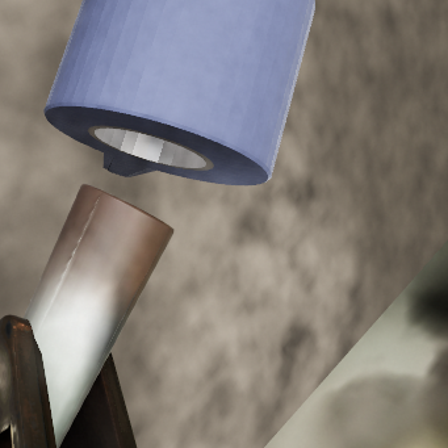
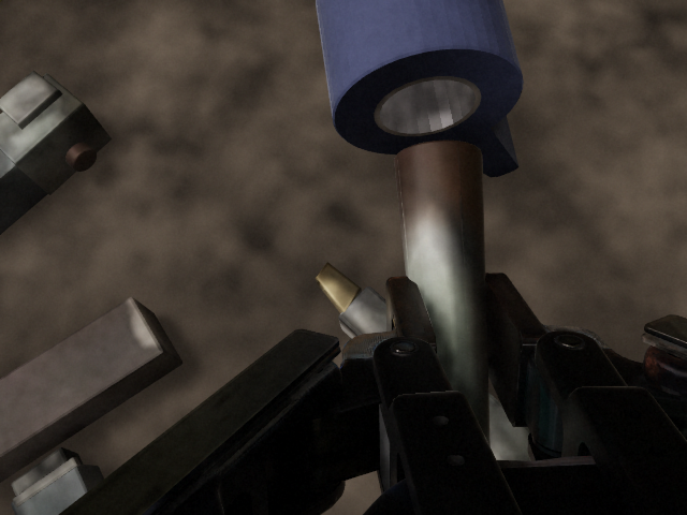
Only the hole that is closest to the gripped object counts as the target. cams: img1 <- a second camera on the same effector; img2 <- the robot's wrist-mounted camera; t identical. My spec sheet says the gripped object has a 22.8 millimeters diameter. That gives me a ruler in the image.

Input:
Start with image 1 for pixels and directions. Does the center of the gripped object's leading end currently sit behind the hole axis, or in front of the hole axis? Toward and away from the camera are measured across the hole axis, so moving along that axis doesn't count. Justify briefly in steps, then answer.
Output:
Image 1: leading end at (127, 206), hole at (148, 149)
Image 2: leading end at (437, 156), hole at (427, 108)
Let g be the gap along the axis, d the offset away from image 1's camera, and s the offset to the right in image 1
s ≈ -0.7 mm
In image 1 it looks 13.6 mm out along the axis: 0.98 g + 0.21 d = 13.6
In image 2 it looks 0.1 mm across the axis (right is positive): 0.49 d + 0.87 s = 0.1
Solving: g = 13.6 mm, d = 1.4 mm
Answer: behind
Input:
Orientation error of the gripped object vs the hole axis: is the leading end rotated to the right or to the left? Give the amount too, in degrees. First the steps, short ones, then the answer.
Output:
Leading end at (127, 206)
30 mm back along its center line: (66, 329)
If it were straight, that would be at (85, 339)
The difference has a component of 21.3 px to the left
At about 4.76 px/mm, that's 21.3 / 4.76 = 4.5 mm
Its back end leans asin(4.5 / 30) = 9° that way, so its leading end points to the right
Answer: 9° right
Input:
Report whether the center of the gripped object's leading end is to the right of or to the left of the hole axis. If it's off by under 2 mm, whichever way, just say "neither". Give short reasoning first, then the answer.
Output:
Leading end at (127, 206), hole at (148, 149)
Gap along the axis ≈ 13.6 mm
Pushed straight in, it lands at (144, 149)
Its miss has a component of 3.0 px to the left
Scale that way ≈ 4.52 px/mm
Offset = 3.0 / 4.52 = 0.7 mm
Answer: neither
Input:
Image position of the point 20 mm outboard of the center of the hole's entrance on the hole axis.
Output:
(121, 234)
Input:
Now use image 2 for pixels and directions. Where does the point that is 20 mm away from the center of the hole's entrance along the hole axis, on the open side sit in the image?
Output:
(440, 176)
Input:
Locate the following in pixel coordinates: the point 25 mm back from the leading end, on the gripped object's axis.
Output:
(443, 250)
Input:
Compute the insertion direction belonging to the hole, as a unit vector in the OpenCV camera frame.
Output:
[-0.13, -0.93, 0.33]
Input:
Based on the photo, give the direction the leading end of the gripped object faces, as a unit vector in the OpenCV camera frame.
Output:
[-0.03, -0.97, 0.23]
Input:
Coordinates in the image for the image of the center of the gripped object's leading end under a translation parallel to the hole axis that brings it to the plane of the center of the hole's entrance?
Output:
(428, 111)
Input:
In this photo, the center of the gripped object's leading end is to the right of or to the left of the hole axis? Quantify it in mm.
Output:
0.1 mm right
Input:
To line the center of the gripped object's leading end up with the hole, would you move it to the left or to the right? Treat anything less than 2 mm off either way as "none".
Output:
none
